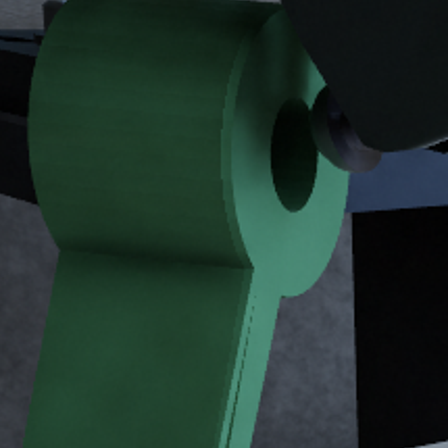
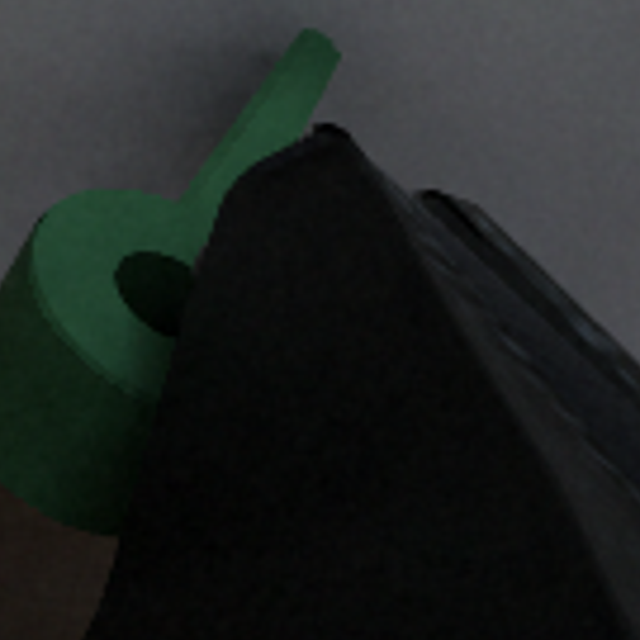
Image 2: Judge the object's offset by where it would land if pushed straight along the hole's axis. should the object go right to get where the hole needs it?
no
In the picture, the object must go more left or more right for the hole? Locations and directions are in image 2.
More left
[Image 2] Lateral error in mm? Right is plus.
2.5 mm
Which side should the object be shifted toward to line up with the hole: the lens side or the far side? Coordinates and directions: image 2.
the far side
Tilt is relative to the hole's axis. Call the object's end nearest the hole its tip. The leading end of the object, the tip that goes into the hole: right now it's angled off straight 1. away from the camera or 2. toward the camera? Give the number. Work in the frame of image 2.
1
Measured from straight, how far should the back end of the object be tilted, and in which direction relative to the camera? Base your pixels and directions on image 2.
6°, away from the camera
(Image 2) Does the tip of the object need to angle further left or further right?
Further right
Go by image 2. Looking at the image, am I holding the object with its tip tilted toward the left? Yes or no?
Yes
